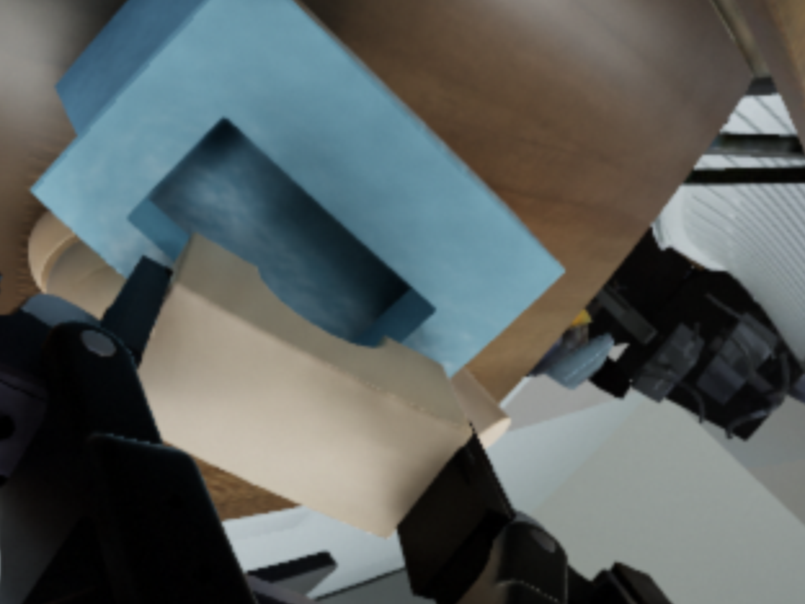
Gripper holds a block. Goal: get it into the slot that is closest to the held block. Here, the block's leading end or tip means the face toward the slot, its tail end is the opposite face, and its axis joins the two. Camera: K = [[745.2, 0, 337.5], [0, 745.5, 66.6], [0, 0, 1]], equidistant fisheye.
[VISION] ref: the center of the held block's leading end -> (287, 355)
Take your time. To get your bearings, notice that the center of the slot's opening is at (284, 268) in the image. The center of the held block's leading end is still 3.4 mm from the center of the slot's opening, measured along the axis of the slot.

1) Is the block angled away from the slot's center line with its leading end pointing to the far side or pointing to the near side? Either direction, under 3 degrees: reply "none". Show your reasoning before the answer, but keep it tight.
If it were straight, the block would be seen about 31° from end-on
It's seen about 26° from end-on
Its tail end leans 31 - 26 = 5° to the near side, so its leading end points to the far side
Answer: Far side
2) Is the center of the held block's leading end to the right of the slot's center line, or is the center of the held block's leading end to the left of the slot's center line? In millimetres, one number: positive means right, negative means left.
0.2
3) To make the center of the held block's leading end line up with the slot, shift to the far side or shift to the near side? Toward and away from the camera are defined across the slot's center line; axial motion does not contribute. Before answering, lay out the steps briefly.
Leading end at (287, 355), slot at (284, 268)
Gap along the axis ≈ 3.4 mm
Pushed straight in, it lands at (287, 348)
Its miss has a component of 79.9 px to the far side
Scale that way ≈ 4.17 px/mm
Offset = 79.9 / 4.17 = 19.2 mm
Answer: Near side
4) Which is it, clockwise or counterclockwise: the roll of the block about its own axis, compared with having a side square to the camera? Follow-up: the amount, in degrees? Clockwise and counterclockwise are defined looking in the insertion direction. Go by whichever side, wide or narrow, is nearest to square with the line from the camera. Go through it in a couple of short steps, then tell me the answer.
Across its leading end, its midline runs from (160, 286) to (406, 414)
Square to the camera, that would run from (144, 354) to (430, 350)
So it's rolled about 31° clockwise
Answer: 31 degrees clockwise
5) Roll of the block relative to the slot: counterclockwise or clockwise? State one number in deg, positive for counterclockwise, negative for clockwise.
13
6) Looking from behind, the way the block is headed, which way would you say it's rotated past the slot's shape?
Counterclockwise.
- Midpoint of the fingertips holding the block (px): (285, 376)
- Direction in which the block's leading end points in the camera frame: [-0.07, -0.07, 0.99]
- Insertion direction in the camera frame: [-0.07, -0.15, 0.99]
